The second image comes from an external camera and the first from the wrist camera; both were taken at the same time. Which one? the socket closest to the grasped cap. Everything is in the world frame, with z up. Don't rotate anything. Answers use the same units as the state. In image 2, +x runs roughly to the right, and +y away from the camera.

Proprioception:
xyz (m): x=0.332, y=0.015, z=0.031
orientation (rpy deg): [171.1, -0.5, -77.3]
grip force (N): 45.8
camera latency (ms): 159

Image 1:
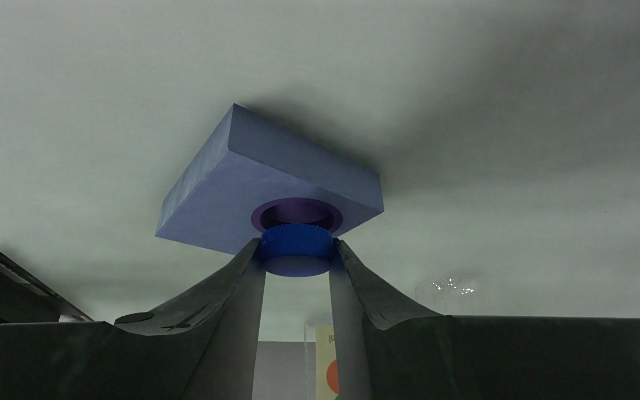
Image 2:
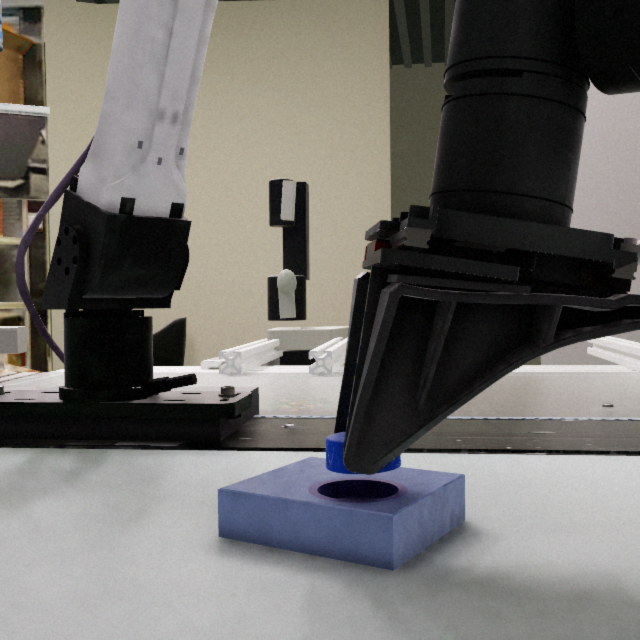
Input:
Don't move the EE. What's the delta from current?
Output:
x=0.000, y=0.000, z=0.000
